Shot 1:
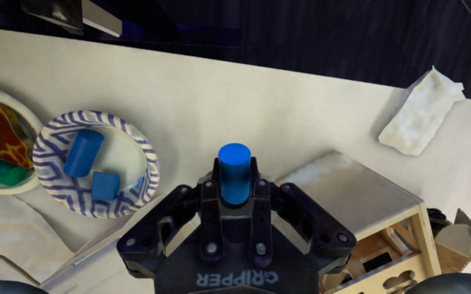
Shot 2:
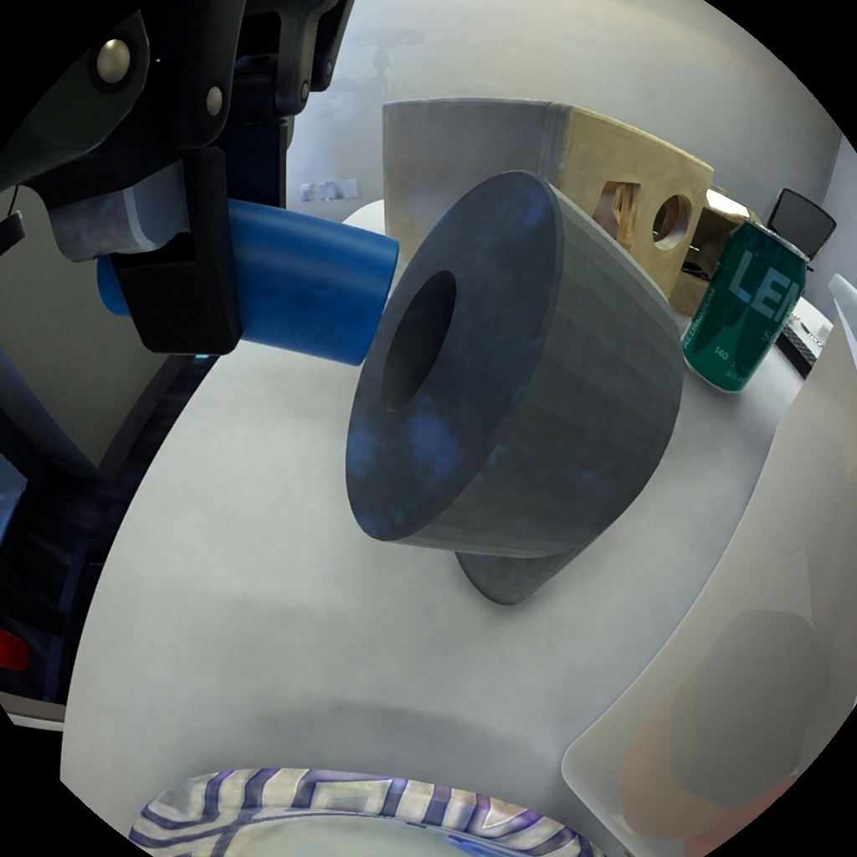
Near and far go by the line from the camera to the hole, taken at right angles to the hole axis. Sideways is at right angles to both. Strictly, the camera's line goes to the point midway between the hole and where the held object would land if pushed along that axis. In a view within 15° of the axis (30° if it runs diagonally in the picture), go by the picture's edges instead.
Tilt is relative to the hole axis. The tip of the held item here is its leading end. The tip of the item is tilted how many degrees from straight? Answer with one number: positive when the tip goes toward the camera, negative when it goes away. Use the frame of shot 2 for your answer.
+3°
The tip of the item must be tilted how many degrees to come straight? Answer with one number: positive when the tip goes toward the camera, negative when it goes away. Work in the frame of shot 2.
-3°
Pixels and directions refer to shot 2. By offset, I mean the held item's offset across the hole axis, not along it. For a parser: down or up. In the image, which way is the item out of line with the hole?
up
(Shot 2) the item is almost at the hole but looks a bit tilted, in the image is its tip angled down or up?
its tip is angled up.
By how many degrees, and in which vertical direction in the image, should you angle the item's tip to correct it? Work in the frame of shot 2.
6° down
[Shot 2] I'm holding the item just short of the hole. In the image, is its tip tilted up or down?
Up
